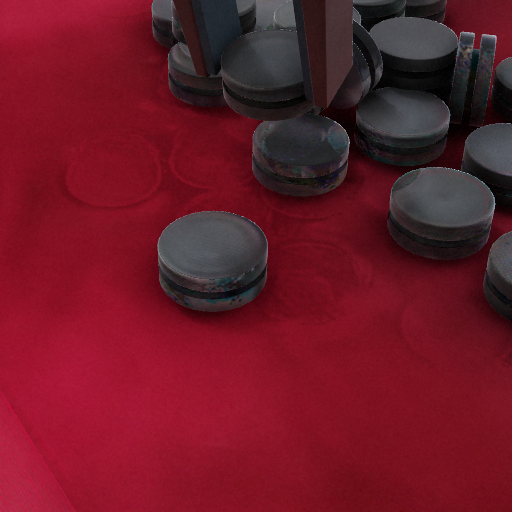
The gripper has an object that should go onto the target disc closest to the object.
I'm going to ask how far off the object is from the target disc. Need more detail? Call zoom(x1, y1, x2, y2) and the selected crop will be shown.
zoom(150, 10, 430, 290)
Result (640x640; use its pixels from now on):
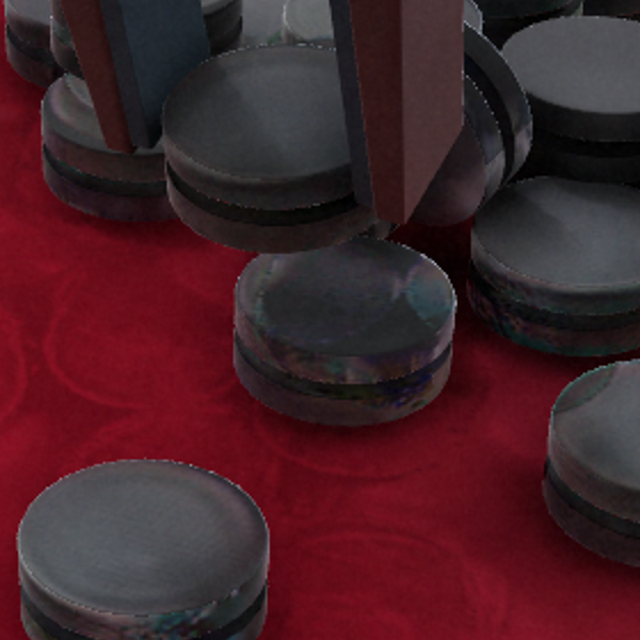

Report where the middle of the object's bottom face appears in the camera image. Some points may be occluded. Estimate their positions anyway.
(282, 183)

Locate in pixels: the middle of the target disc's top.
(345, 292)

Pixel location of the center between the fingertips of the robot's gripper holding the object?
(281, 127)

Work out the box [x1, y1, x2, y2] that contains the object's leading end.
[168, 116, 398, 255]

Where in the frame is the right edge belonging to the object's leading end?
(398, 182)

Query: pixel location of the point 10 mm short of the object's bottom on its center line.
(280, 125)

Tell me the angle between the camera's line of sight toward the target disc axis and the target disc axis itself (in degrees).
56.6 degrees

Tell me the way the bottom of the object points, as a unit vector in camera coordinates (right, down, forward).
[0.05, 0.71, 0.71]

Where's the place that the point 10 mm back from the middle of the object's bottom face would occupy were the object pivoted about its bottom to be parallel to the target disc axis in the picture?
(284, 122)

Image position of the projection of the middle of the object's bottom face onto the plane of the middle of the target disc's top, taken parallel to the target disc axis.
(278, 303)

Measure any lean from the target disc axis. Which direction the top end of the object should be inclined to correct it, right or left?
It should be inclined to the right.

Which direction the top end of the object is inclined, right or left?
It is inclined to the left.

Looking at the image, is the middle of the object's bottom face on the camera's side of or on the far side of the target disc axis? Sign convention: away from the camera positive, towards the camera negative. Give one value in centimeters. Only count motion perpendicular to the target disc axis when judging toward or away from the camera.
-0.37

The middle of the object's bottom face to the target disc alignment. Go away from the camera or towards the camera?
away

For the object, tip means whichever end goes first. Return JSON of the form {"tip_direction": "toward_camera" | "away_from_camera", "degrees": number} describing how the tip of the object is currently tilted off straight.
{"tip_direction": "away_from_camera", "degrees": 5.6}

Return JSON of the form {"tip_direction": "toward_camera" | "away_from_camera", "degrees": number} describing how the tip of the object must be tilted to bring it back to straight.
{"tip_direction": "toward_camera", "degrees": 5.6}
